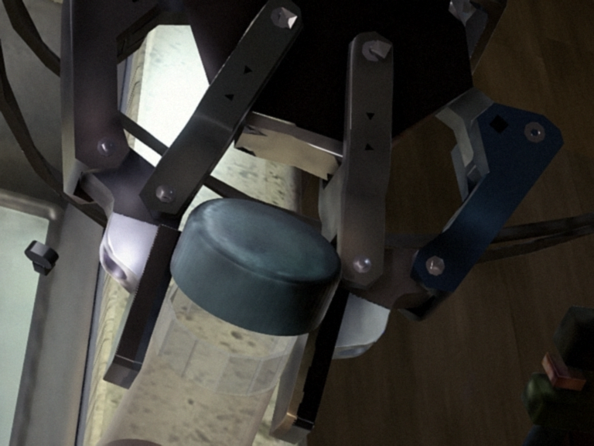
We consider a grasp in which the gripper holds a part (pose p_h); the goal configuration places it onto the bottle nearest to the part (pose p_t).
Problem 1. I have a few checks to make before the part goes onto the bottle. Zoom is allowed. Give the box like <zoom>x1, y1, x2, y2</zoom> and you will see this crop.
<zoom>80, 160, 350, 430</zoom>
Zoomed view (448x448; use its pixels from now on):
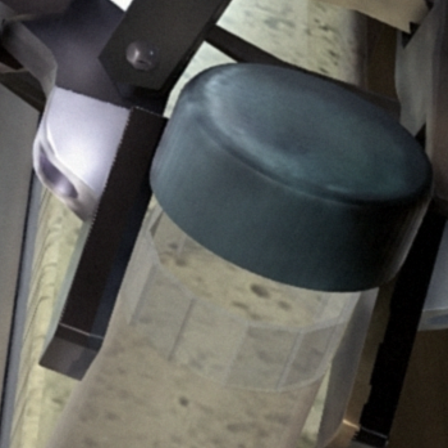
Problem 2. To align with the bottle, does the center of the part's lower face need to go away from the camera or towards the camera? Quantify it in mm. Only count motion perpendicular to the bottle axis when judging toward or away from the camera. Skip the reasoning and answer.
3.3 mm away
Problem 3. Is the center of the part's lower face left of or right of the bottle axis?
Right
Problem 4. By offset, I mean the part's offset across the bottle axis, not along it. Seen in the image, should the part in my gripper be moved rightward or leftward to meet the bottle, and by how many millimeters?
Leftward, 1.0 mm
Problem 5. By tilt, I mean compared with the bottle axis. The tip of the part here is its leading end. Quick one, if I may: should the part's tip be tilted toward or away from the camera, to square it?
Away
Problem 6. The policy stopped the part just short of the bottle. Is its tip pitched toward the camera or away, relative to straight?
Its tip is pitched toward the camera.
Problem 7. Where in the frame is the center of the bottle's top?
(251,260)
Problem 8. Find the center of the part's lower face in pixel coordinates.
(276,216)
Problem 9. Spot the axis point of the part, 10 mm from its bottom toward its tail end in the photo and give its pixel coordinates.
(298,160)
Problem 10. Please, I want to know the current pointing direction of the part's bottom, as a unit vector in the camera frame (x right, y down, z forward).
[-0.35, 0.84, 0.41]
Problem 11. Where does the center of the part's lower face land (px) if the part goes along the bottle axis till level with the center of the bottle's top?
(253,272)
